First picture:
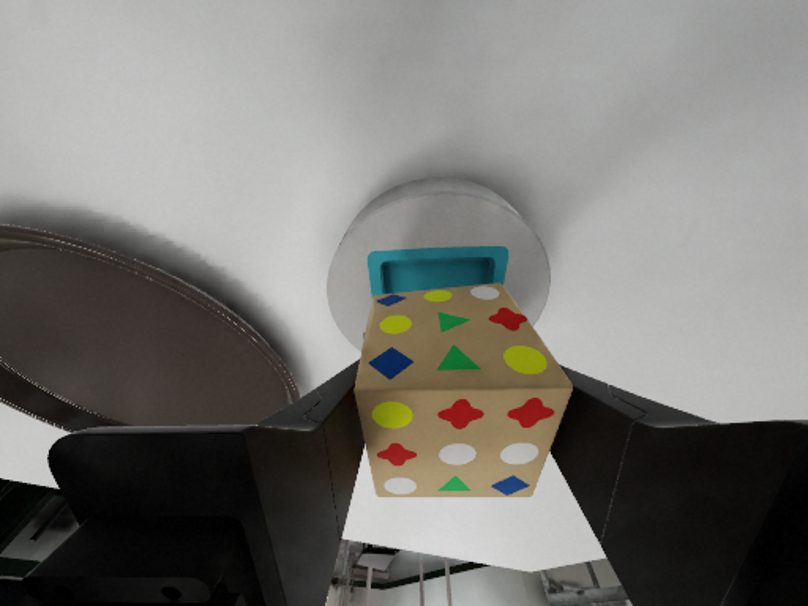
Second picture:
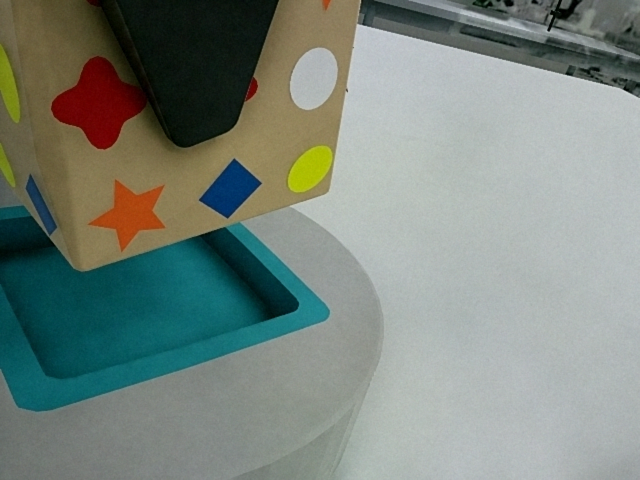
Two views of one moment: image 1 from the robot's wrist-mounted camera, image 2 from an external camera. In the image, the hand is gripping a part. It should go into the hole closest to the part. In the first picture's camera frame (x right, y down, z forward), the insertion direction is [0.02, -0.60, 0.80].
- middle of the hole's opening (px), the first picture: (435, 305)
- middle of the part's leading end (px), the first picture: (439, 338)
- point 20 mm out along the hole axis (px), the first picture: (439, 330)
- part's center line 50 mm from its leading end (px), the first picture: (454, 434)
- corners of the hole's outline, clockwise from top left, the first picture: (376, 261), (496, 255), (483, 341), (389, 344)
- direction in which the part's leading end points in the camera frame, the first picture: [0.02, -0.50, 0.87]
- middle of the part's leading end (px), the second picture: (154, 171)
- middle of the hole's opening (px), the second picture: (141, 265)
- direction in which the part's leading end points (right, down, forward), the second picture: [-0.13, 0.83, 0.55]
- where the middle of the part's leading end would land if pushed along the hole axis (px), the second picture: (145, 265)
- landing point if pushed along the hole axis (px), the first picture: (435, 307)
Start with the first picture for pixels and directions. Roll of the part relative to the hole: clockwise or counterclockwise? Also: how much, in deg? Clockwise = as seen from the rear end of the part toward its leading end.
counterclockwise, 3 degrees
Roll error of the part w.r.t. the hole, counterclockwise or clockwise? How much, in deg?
counterclockwise, 3 degrees
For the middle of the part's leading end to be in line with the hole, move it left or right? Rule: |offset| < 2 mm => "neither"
neither
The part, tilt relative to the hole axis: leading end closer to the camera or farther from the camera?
farther
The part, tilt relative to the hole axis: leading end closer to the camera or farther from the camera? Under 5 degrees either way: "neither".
farther
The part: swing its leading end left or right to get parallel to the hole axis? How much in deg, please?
right, 1 degree
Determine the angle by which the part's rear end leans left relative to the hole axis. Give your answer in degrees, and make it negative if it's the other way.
-1
